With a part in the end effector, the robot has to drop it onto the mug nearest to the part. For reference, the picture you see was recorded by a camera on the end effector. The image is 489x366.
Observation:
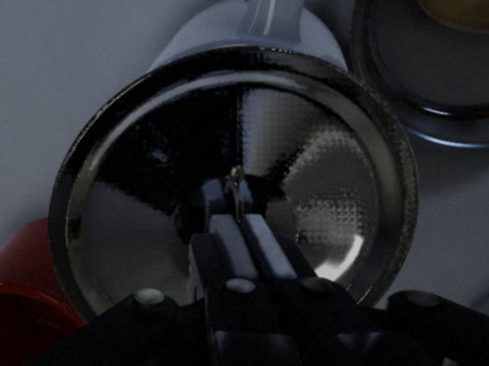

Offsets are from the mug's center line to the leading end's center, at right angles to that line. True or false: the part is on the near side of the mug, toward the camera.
False
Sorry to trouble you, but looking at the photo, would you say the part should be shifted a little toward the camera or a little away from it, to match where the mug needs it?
toward
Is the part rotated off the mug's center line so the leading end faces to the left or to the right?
Left
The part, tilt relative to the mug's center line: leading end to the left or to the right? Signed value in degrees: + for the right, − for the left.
-13.9
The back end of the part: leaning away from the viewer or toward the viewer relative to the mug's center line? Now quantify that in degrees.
1.0° toward
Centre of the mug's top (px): (231, 175)
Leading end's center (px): (229, 228)
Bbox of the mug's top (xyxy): [106, 41, 372, 286]
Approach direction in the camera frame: [0.25, -0.49, 0.84]
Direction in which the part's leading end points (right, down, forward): [0.01, -0.50, 0.87]
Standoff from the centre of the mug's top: 28.5 mm
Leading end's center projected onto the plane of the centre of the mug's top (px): (236, 187)
